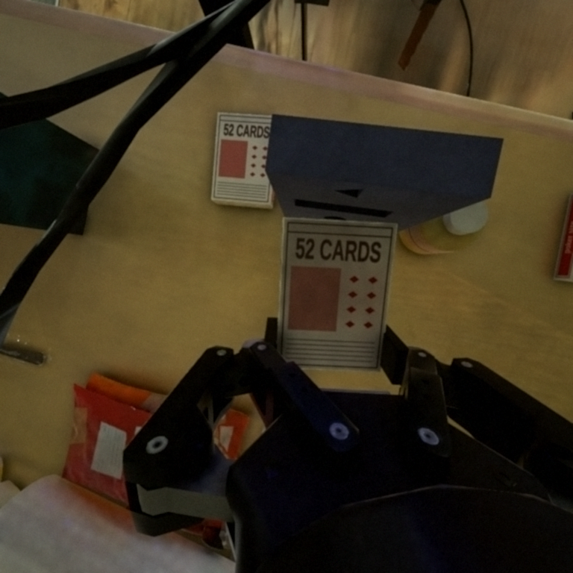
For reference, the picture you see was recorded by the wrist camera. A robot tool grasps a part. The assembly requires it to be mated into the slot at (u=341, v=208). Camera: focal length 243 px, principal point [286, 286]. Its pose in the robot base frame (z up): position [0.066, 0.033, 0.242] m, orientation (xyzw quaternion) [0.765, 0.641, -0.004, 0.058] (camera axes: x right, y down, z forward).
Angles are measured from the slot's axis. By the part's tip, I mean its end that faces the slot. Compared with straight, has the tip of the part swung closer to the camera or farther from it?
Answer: closer

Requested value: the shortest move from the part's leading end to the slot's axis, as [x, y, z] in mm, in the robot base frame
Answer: [1.3, 3.7, -27.3]

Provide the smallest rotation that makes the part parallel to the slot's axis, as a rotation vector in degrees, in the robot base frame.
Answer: [-1, -3, -5]

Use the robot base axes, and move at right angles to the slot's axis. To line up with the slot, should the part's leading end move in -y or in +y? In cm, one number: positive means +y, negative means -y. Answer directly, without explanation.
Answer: 0.37

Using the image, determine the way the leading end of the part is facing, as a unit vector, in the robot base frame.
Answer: [-0.97, 0.23, 0.06]

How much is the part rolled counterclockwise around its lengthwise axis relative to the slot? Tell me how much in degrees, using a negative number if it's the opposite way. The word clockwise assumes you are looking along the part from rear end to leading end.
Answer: -5.4

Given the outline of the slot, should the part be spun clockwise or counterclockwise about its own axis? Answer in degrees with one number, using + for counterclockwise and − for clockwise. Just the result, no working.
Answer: 5.4

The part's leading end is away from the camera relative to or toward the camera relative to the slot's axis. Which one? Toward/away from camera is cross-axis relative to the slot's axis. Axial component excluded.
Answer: toward

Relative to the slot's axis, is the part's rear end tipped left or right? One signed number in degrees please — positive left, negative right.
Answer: -4.7

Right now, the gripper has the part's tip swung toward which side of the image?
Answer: Left
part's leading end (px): [337, 221]
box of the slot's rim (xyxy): [293, 198, 394, 217]
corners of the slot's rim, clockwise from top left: [293, 198], [394, 211], [384, 217], [295, 205]
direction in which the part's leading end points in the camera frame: [0.05, -0.99, -0.15]
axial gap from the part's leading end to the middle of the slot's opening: 1.46 cm
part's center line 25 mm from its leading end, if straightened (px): [330, 263]
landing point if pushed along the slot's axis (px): [341, 196]
